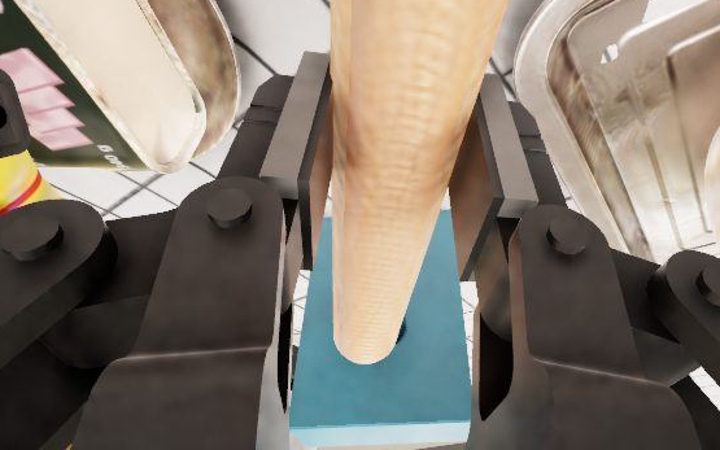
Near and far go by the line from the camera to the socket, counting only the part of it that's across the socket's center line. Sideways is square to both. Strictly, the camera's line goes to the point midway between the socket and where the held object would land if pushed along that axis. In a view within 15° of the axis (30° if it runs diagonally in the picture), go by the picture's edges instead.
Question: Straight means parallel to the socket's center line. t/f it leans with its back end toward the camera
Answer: true

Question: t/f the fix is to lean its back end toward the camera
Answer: false

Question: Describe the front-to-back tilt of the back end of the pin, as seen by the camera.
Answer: Leaning toward the camera

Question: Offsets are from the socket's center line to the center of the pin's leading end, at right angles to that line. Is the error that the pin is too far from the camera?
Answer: No

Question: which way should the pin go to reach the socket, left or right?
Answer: right

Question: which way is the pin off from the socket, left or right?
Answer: left

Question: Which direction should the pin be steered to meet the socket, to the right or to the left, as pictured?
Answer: It should be steered to the right.

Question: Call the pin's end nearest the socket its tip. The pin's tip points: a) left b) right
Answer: a

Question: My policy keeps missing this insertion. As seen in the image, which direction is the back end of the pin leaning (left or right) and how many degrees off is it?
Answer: Right, 11 degrees

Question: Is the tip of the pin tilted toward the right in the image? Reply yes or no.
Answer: no
